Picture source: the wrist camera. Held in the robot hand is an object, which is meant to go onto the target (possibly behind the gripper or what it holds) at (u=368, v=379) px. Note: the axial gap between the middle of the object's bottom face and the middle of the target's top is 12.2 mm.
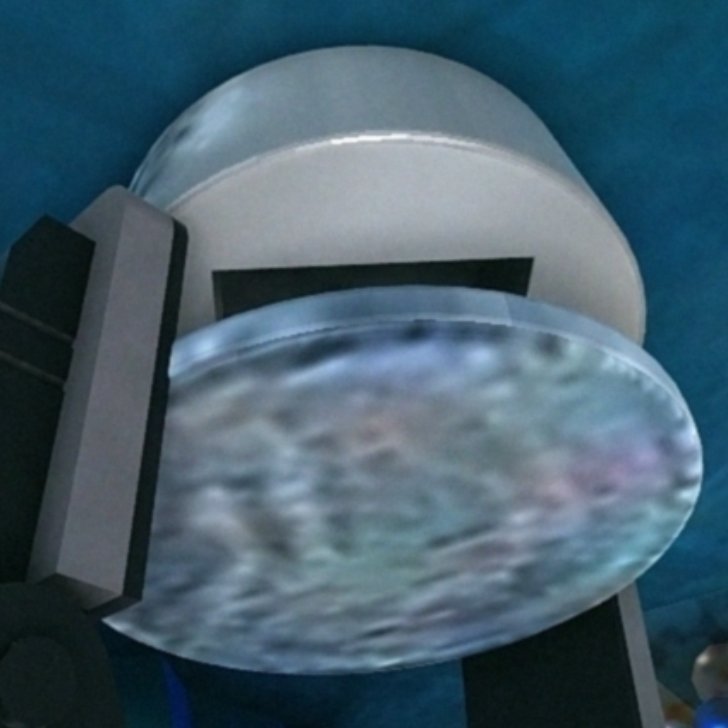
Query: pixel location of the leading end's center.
(369, 502)
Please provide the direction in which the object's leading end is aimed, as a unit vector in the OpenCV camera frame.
[-0.07, -0.74, 0.67]
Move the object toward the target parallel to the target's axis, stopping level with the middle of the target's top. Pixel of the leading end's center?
(356, 416)
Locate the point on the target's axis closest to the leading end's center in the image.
(382, 465)
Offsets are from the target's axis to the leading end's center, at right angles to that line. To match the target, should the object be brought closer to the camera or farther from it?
Closer
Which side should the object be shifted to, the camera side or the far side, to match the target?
The camera side, 5.5 mm.
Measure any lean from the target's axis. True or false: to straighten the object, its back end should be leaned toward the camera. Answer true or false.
true
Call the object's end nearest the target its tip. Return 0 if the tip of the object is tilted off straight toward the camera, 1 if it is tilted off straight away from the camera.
0
